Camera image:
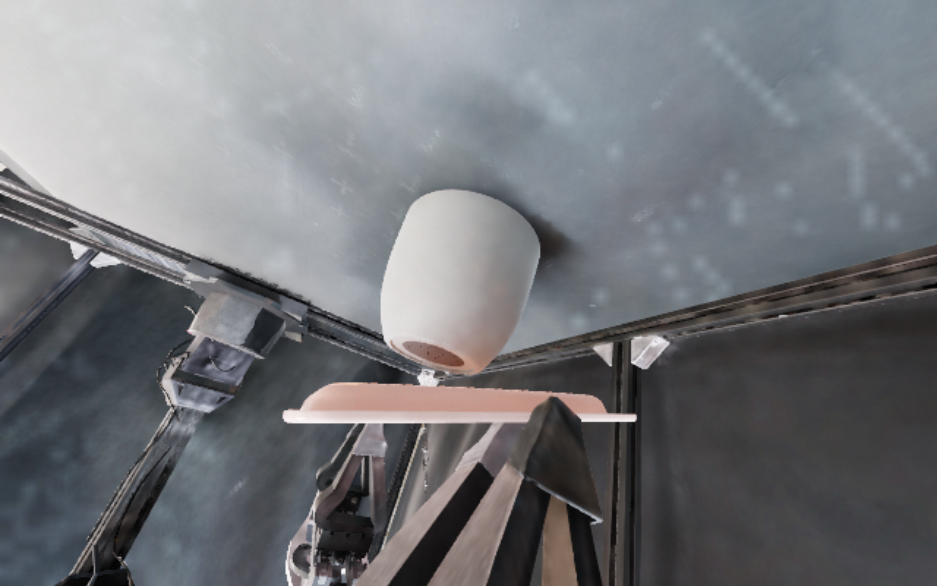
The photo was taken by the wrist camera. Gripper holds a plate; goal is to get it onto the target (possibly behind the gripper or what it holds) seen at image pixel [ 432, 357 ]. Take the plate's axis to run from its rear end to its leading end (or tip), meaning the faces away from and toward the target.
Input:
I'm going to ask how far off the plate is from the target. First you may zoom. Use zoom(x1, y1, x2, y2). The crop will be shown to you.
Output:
zoom(250, 170, 660, 580)
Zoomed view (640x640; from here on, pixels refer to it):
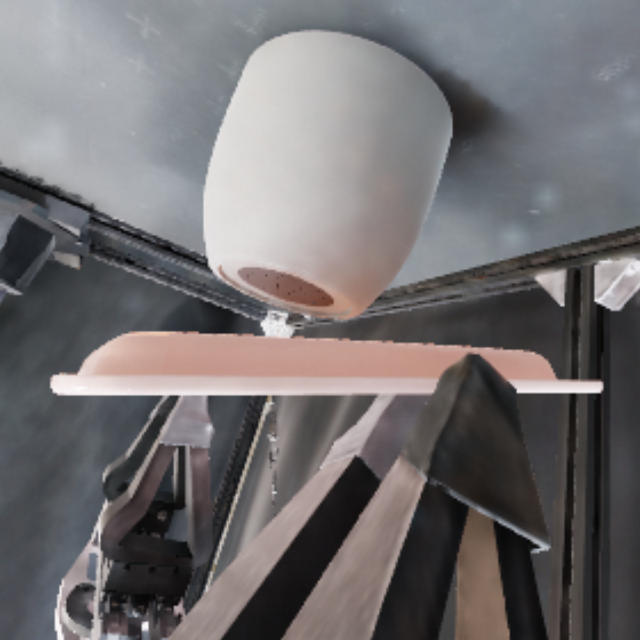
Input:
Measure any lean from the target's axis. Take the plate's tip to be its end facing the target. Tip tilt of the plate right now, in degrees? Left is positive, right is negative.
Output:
+16°
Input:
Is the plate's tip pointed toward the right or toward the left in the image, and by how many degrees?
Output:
Toward the left, 16°
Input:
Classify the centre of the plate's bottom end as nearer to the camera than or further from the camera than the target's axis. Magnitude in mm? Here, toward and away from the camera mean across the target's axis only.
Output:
Can't tell exactly from this view: probably between 24 mm nearer and 5 mm nearer. A closer look or another angle would help.
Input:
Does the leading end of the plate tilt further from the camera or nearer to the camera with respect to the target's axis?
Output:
Nearer
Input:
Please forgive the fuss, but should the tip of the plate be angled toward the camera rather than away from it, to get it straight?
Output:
No
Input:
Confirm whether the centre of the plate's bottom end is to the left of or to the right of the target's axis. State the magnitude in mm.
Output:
Right, 1 mm
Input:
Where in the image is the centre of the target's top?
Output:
(284,291)
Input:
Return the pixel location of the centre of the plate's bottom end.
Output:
(265,354)
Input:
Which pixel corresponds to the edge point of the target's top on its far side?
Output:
(278,307)
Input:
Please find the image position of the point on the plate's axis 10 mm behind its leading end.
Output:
(263,380)
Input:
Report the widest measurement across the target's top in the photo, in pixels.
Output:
160 px
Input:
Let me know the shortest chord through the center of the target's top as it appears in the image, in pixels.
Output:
39 px
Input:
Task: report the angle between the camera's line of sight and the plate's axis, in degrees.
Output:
88°
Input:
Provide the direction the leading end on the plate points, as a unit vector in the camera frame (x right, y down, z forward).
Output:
[0.01, -0.93, 0.37]
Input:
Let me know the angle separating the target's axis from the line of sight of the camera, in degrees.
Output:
76°
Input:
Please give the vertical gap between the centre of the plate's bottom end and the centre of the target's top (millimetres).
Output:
31 mm
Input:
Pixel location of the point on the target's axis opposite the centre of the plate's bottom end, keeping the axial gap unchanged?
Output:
(261,357)
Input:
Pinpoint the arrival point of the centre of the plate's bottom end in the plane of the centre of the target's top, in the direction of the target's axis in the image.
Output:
(288,285)
